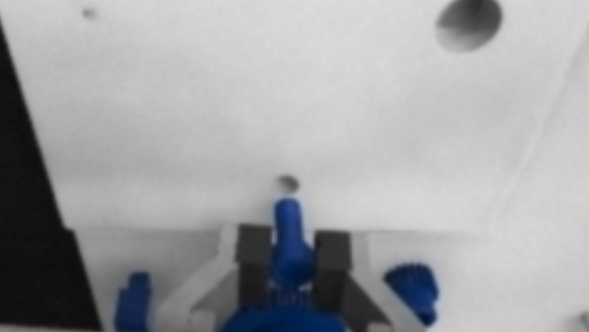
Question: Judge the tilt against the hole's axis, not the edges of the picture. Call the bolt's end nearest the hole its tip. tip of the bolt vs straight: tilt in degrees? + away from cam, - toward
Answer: +5°
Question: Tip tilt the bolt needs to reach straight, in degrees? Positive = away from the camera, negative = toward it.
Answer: -5°
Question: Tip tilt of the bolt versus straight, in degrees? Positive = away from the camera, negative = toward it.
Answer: +5°
